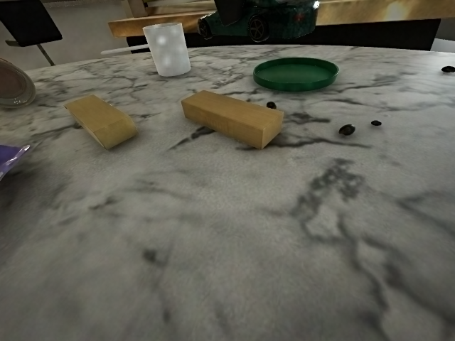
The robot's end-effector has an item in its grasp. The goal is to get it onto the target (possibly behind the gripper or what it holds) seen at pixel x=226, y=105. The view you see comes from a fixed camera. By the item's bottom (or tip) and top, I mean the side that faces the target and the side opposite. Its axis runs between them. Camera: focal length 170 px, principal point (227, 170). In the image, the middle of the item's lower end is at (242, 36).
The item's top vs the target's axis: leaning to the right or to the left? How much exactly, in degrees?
1° left
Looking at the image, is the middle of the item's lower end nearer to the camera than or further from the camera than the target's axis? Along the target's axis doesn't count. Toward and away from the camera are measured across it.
Further
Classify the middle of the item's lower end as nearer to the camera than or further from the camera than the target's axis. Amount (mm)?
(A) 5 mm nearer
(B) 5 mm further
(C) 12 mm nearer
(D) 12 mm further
D
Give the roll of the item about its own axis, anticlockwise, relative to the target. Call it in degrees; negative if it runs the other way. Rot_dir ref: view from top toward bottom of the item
-6
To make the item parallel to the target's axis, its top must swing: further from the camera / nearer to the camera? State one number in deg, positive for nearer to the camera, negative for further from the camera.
0
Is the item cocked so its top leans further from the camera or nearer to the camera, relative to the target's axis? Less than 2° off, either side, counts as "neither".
neither
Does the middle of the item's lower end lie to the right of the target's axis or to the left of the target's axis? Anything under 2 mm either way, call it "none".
Right
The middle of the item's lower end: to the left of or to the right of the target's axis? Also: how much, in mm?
12 mm right
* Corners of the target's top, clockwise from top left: (179, 100), (203, 89), (285, 111), (262, 130)
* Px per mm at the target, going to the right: 1.4
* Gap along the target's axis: 36 mm
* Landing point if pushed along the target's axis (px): (242, 97)
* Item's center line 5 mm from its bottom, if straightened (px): (241, 25)
